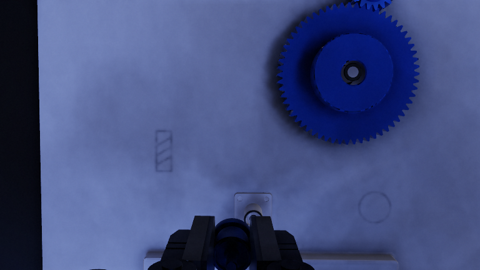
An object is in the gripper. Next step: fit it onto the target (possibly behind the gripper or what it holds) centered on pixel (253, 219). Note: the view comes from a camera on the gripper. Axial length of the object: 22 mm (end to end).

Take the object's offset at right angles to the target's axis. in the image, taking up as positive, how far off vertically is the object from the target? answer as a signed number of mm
+2 mm
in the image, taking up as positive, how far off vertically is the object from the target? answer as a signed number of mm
+2 mm
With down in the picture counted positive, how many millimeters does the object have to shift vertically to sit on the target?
2 mm
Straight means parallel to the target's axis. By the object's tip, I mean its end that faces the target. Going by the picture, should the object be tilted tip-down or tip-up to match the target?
tip-down
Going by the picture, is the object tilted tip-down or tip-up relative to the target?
tip-up
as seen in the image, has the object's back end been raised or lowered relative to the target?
it's been lowered.
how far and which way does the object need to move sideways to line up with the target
8 mm right
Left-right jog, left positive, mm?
-8 mm
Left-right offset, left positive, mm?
8 mm
